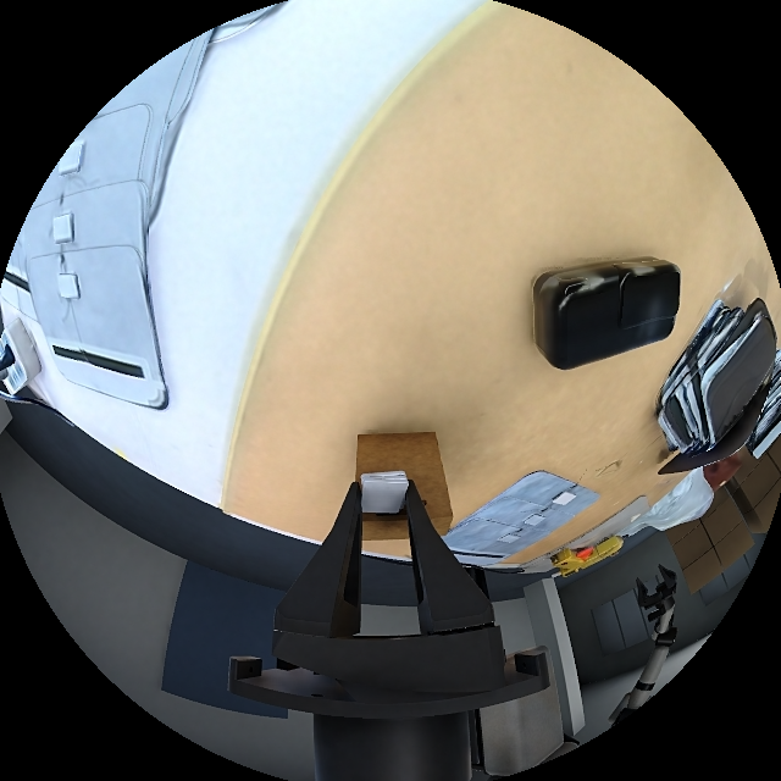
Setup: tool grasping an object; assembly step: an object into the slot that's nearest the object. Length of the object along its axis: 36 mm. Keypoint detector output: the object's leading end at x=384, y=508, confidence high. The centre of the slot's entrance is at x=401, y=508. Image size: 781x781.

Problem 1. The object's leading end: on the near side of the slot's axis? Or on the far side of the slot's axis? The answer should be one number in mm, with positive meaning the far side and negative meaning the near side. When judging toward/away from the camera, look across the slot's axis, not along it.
-1
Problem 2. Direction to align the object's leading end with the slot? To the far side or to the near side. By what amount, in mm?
1 mm to the far side
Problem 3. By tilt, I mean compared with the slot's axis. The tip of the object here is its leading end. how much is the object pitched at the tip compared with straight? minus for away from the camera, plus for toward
-4°
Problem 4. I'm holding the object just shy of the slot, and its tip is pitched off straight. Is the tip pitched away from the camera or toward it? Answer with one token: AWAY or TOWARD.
AWAY
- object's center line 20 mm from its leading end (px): x=384, y=492
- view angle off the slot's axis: 29 degrees
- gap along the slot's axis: 0 mm
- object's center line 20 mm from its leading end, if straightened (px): x=383, y=489
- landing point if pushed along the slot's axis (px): x=384, y=508
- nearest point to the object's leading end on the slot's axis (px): x=401, y=507
